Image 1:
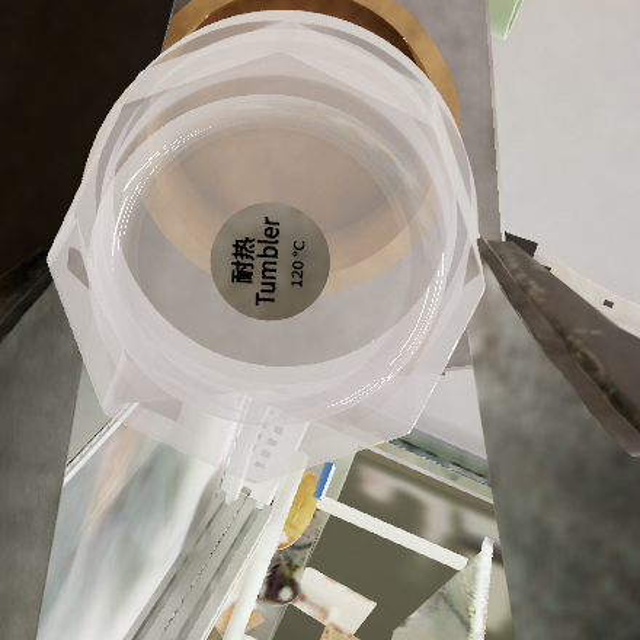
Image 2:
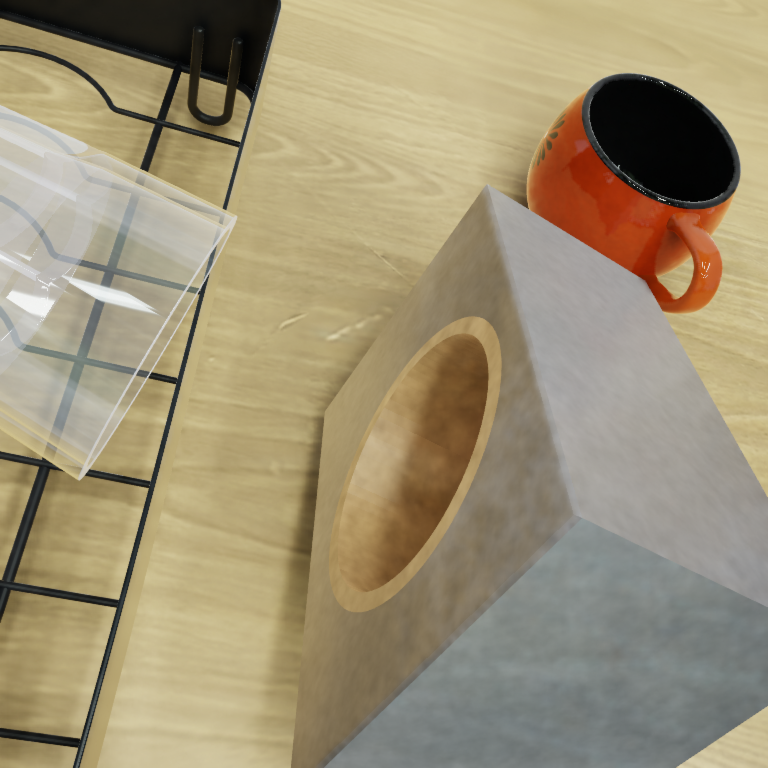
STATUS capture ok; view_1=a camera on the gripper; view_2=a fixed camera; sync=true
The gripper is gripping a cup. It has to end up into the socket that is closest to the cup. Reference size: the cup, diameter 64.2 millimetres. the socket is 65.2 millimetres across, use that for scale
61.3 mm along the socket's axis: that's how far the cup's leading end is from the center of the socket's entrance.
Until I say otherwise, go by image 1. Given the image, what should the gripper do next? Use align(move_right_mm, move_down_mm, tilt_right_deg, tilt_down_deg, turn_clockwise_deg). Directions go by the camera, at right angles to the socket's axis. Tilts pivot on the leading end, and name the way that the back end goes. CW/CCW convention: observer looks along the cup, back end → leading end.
align(0.7, -0.5, 0, 7, 0)
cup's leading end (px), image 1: (283, 200)
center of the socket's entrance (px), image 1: (294, 137)
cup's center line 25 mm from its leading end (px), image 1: (279, 218)
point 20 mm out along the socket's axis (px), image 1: (292, 153)
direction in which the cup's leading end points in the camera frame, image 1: [-0.01, -0.13, 0.99]
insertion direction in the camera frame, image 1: [-0.01, -0.24, 0.97]
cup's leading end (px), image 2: (160, 346)
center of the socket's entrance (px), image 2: (406, 457)
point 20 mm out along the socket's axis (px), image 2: (332, 422)
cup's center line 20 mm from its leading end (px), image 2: (74, 297)
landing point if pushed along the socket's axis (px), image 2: (404, 461)
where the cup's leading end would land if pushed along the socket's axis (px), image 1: (290, 139)
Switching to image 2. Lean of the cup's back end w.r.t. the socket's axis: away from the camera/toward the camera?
away
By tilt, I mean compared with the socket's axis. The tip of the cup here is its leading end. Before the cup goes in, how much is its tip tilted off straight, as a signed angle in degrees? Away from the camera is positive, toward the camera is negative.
-5°
